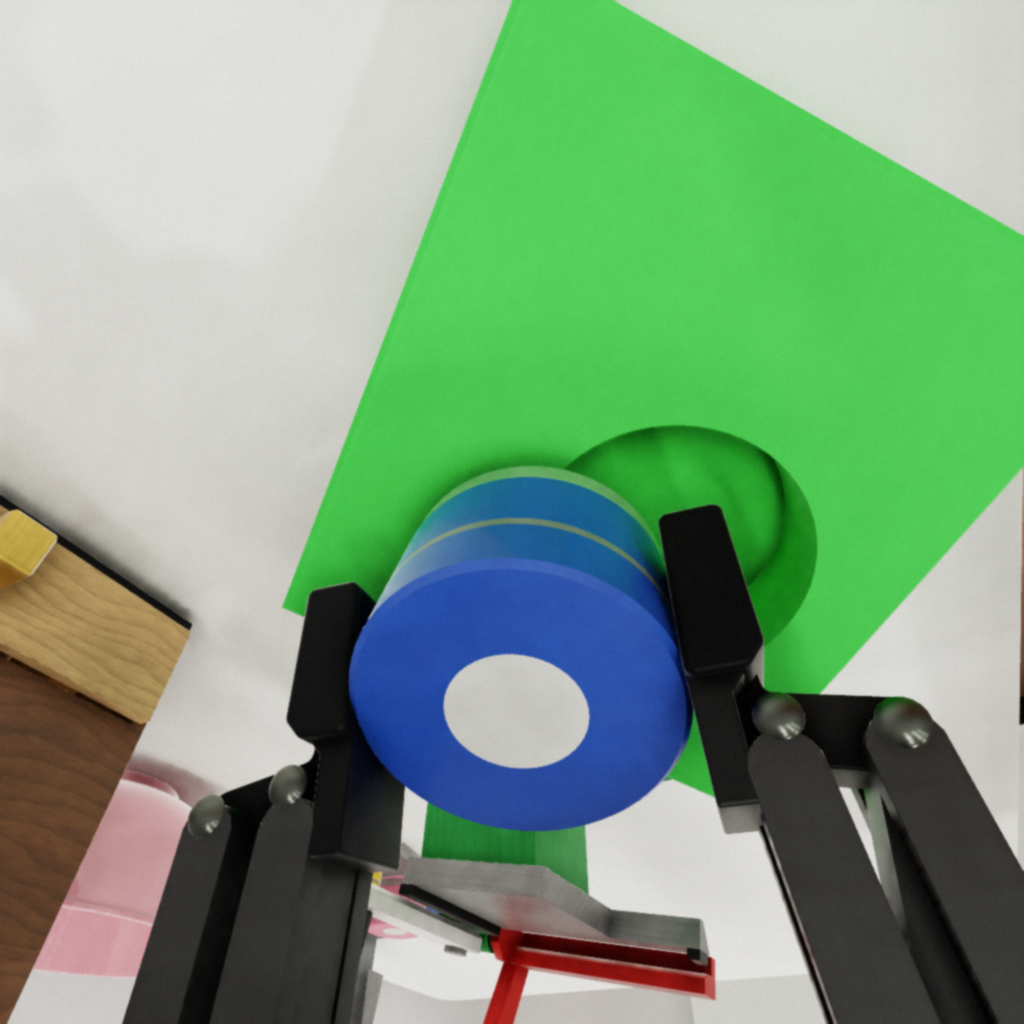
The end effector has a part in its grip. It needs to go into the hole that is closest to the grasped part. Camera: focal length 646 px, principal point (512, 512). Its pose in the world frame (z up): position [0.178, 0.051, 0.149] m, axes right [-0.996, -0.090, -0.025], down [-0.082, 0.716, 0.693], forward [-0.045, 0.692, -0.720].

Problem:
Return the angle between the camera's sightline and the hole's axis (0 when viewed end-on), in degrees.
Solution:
30 degrees

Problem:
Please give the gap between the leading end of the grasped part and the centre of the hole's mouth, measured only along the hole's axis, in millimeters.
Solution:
5.5 mm

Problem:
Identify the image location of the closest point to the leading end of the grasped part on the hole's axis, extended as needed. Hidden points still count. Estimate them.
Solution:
(670, 583)

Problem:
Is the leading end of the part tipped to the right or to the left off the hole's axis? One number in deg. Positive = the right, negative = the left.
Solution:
1

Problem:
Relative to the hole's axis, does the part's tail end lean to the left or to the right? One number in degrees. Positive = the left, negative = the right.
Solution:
1

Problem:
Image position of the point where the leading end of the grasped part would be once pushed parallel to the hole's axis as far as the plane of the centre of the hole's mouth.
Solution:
(537, 566)

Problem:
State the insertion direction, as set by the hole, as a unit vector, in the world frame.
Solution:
[-0.10, 0.33, -0.94]

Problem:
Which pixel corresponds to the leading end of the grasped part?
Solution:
(534, 585)

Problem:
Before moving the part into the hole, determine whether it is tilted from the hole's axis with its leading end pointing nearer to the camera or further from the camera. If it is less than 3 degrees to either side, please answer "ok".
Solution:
ok

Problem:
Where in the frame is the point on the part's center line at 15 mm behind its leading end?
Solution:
(525, 647)

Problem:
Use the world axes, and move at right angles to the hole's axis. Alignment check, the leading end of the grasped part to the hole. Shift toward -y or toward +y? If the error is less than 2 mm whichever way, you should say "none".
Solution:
-y

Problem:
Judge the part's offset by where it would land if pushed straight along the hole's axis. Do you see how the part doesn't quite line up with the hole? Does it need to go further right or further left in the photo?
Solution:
It needs to go further right.

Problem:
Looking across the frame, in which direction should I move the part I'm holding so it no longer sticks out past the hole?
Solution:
To the right.

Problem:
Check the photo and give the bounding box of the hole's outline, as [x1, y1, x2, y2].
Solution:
[523, 426, 817, 680]

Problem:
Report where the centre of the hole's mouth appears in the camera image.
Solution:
(665, 564)

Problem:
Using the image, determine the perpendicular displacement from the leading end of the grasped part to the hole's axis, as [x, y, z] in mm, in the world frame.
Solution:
[-19.2, -3.6, 0.7]
